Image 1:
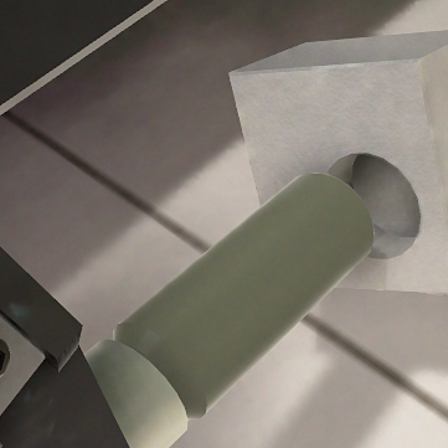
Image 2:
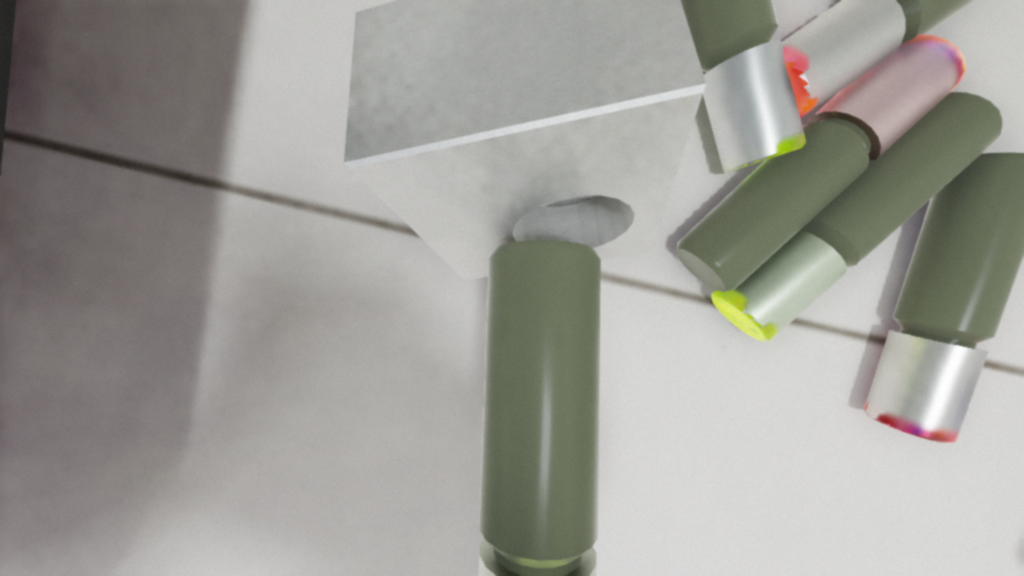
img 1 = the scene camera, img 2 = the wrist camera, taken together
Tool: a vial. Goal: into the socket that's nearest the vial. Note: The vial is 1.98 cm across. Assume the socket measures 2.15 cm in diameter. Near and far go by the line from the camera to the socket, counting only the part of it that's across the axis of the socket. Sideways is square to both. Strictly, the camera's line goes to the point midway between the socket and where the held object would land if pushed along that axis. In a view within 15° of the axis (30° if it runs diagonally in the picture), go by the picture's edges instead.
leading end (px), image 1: (336, 212)
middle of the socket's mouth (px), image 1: (370, 207)
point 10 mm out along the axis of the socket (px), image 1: (342, 226)
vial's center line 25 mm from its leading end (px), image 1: (249, 290)
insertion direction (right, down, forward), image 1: [0.44, -0.36, 0.82]
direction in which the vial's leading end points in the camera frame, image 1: [0.53, -0.54, 0.66]
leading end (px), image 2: (544, 250)
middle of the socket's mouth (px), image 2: (572, 228)
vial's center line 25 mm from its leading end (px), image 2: (541, 392)
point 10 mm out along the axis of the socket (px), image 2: (579, 280)
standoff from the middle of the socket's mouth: 3.5 mm
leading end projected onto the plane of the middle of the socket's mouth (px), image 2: (542, 233)
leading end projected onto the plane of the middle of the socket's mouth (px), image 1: (346, 205)
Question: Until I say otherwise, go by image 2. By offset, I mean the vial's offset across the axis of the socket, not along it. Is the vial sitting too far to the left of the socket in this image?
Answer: Yes
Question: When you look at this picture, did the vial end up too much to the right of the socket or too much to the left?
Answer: left
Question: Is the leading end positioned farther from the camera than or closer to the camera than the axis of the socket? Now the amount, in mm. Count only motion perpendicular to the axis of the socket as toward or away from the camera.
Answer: 0.0 mm
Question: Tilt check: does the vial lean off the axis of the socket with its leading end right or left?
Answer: right
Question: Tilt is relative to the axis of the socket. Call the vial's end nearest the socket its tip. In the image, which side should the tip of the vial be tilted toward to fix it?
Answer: Left
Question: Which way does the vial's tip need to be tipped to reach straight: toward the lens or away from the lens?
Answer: Away from the lens, by 13°.
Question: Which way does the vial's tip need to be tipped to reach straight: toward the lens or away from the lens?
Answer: Away from the lens, by 13°.
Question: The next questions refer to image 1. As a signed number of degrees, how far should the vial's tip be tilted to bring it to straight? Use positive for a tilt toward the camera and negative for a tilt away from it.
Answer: -14°
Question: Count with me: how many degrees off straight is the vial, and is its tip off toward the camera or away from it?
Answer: 14 degrees, toward the camera.
